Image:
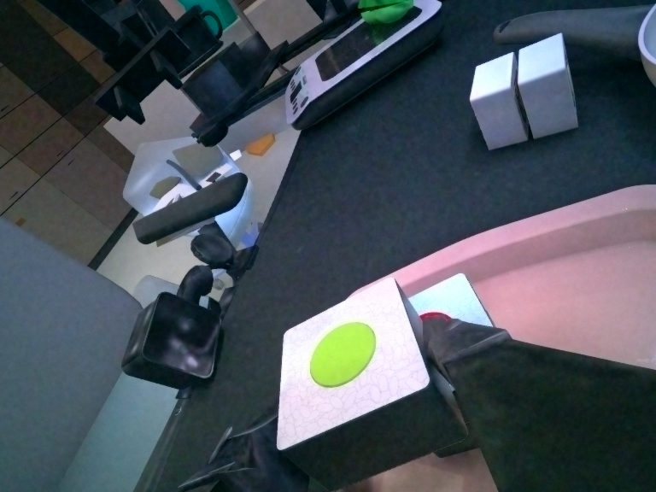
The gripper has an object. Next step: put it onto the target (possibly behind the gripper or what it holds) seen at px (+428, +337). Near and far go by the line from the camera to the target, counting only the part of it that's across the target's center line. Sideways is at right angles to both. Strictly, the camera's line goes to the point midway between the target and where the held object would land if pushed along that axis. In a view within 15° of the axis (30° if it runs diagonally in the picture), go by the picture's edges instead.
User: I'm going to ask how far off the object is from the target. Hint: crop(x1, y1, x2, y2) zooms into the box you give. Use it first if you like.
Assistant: crop(200, 122, 570, 492)
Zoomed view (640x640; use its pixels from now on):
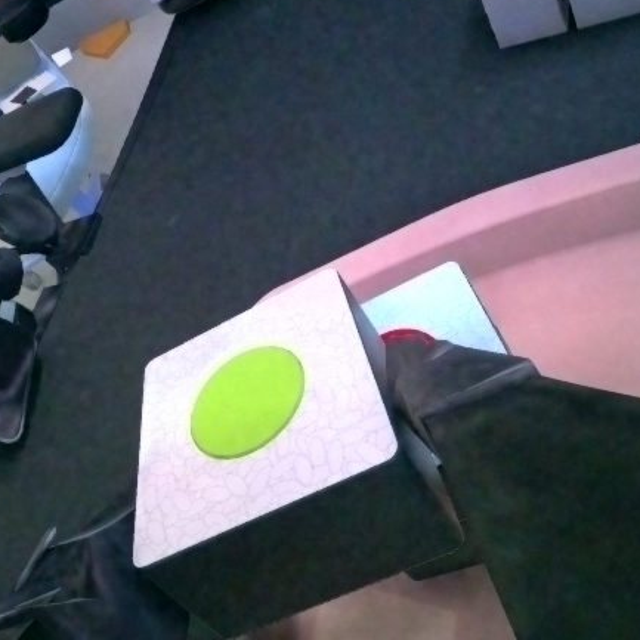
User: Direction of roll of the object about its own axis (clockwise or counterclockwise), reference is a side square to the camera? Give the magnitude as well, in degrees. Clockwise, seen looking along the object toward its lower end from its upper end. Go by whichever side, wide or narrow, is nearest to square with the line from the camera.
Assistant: clockwise, 24°
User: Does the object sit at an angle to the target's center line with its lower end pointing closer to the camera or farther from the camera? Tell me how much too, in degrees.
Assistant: closer, 7°
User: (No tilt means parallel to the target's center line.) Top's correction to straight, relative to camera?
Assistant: 7° toward the camera.
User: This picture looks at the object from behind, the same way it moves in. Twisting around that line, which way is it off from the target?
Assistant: Counterclockwise.
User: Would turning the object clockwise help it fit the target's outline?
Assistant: Yes.
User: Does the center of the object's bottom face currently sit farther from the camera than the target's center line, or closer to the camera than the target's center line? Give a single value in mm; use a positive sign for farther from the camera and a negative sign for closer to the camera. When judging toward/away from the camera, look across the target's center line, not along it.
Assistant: -10.2
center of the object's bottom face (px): (315, 480)
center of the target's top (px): (396, 372)
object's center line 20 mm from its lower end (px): (249, 403)
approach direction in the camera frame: [0.54, 0.63, 0.56]
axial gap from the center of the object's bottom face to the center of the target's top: 9.3 mm
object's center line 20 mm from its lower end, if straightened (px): (248, 422)
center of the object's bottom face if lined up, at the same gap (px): (374, 346)
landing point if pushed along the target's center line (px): (341, 502)
